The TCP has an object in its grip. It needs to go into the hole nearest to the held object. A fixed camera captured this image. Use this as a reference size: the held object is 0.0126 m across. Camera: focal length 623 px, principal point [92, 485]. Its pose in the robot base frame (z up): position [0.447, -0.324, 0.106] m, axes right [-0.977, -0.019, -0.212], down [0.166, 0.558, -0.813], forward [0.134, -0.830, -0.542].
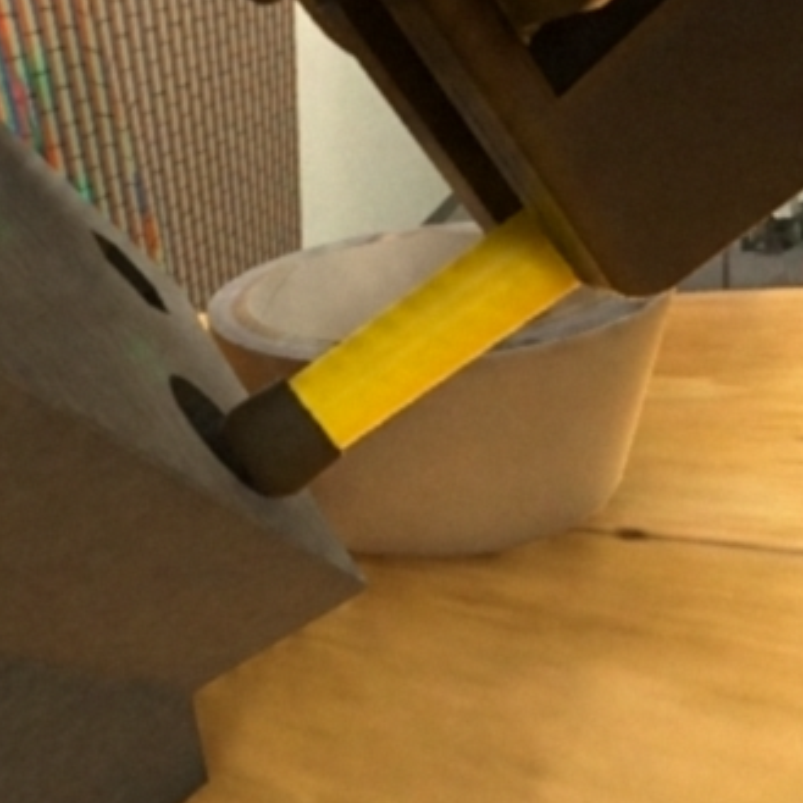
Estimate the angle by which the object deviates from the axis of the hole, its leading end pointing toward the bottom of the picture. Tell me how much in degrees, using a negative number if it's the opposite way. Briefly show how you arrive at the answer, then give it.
Leading end at [248, 462]
30 mm back along its center line: [494, 286]
If it were straight, that would be at [493, 276]
The difference has a component of 9.9 px toward the bottom of the picture
At about 10.18 px/mm, that's 9.9 / 10.18 = 1.0 mm
Its back end leans asin(1.0 / 30) = 2° that way, so its leading end points toward the top of the picture
Answer: -2
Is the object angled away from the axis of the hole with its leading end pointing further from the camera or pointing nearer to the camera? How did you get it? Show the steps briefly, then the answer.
If it were straight, the object would be seen about 78° from end-on
It's seen about 82° from end-on
Its back end leans 82 - 78 = 4° further from the camera, so its leading end points nearer to the camera
Answer: Nearer
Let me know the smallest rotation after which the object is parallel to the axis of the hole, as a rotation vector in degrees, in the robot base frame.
[-2, 4, -2]
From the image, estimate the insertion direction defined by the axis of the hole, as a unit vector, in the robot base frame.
[0.83, 0.00, -0.56]
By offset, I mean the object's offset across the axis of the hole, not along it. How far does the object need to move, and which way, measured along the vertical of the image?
4.5 mm toward the top
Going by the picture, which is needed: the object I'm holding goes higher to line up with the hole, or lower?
higher
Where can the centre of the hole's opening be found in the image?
[221, 434]
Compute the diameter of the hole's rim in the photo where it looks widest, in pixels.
158 px
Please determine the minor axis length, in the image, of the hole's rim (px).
35 px
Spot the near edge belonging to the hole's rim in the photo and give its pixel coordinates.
[204, 444]
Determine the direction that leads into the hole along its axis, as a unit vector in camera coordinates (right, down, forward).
[-0.69, 0.59, 0.41]
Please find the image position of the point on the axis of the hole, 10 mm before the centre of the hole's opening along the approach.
[290, 379]
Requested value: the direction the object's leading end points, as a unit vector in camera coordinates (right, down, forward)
[-0.74, 0.58, 0.34]
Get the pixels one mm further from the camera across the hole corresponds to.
1.9
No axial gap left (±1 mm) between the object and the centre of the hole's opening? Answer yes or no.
Yes
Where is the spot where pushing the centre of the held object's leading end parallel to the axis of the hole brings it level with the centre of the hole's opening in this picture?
[244, 464]
